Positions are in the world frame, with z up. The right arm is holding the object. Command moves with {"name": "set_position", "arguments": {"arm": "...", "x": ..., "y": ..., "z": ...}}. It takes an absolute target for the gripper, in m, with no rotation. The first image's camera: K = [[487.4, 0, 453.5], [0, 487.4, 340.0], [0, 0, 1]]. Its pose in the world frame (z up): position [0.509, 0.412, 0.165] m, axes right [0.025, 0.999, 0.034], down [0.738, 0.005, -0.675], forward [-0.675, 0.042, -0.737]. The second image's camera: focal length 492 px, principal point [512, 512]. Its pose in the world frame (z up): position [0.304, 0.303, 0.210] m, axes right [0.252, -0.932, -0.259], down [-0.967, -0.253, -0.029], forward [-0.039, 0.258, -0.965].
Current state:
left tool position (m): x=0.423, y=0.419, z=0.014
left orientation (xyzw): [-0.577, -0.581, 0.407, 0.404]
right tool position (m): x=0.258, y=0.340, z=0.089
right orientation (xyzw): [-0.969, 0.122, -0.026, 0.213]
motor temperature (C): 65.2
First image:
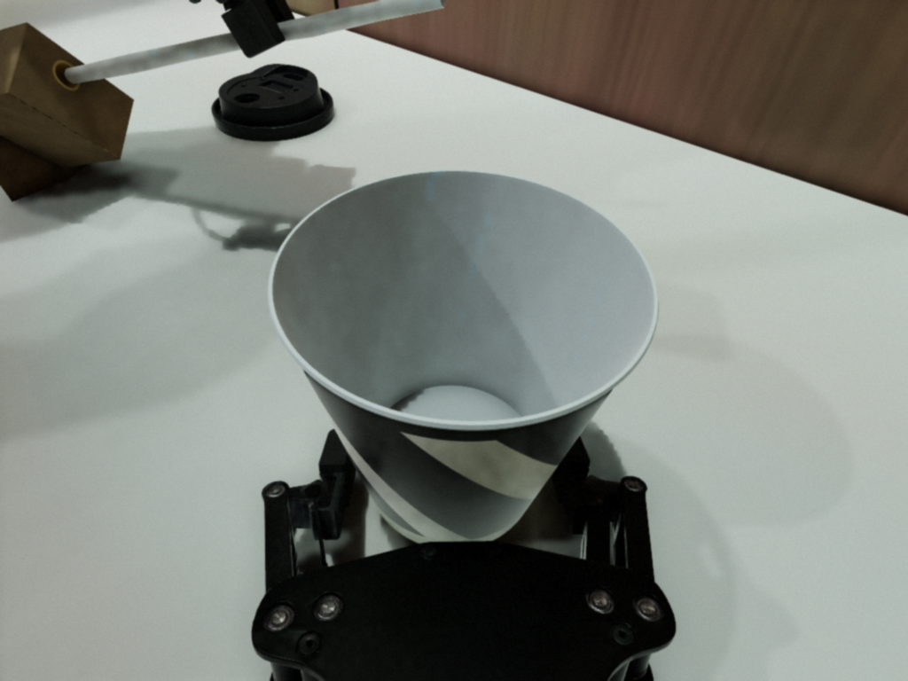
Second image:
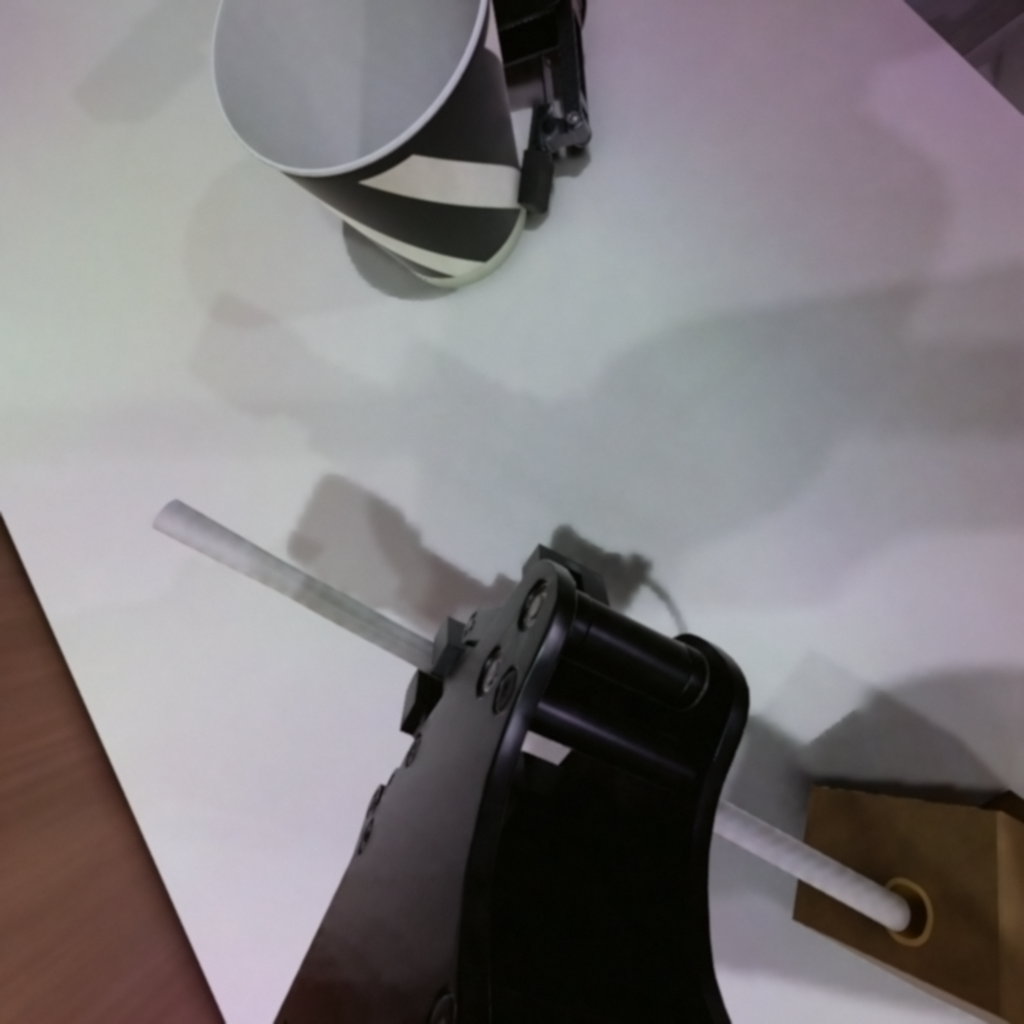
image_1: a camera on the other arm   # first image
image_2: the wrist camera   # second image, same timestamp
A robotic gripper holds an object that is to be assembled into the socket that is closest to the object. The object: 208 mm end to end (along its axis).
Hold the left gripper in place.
{"name": "set_position", "arguments": {"arm": "left", "x": 0.423, "y": 0.419, "z": 0.014}}

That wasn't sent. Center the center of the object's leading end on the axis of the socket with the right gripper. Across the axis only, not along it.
{"name": "set_position", "arguments": {"arm": "right", "x": 0.260, "y": 0.339, "z": 0.090}}
